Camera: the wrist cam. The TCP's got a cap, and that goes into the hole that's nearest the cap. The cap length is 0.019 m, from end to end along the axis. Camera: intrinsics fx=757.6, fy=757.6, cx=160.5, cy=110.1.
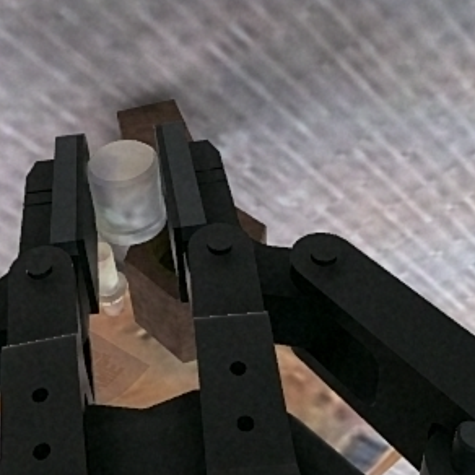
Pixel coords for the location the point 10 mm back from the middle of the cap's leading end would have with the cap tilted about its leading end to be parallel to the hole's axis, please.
(126, 190)
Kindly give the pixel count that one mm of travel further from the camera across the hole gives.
3.0
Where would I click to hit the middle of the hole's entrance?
(195, 241)
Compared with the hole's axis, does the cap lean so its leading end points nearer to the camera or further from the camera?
Nearer
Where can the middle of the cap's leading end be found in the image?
(131, 220)
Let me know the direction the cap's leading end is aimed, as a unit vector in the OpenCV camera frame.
[0.09, 0.82, 0.56]
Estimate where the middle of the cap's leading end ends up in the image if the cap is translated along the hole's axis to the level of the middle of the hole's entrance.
(136, 252)
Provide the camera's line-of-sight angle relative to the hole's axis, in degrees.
42.2
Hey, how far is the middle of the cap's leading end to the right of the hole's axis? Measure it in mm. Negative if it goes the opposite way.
-14.8
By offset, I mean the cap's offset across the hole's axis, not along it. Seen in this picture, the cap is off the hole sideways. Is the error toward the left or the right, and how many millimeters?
Toward the left, 14.8 mm
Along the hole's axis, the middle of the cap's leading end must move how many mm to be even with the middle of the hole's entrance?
11.3 mm
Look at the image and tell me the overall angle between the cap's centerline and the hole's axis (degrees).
3.8
